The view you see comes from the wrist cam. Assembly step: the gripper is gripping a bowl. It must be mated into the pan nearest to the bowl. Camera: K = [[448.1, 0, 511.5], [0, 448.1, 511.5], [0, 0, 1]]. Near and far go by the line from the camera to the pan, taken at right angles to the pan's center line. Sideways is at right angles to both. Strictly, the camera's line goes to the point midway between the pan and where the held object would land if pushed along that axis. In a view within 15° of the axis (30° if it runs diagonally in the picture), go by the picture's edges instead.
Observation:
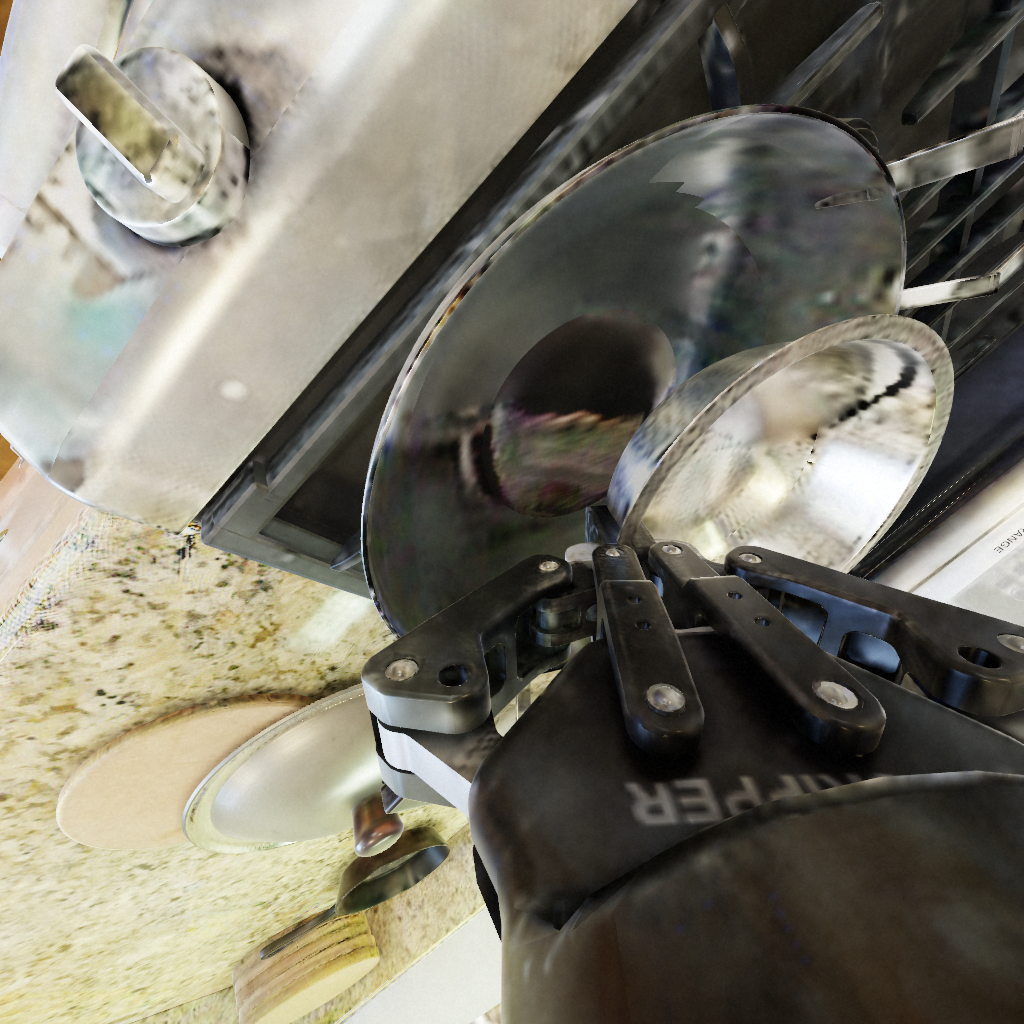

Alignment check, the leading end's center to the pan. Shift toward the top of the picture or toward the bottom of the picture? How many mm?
20.0 mm down
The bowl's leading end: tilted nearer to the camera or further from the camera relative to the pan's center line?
further
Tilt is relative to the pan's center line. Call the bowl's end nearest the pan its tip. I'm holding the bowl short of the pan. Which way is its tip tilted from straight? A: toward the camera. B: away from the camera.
B
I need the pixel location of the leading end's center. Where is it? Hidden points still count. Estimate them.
(691, 460)
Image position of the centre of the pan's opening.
(655, 492)
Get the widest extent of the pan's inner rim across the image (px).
660
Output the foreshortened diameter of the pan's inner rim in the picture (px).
378
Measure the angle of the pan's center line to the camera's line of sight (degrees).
58
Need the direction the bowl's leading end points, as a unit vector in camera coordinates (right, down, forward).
[-0.34, -0.55, 0.77]
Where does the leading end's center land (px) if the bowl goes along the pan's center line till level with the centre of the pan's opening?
(682, 454)
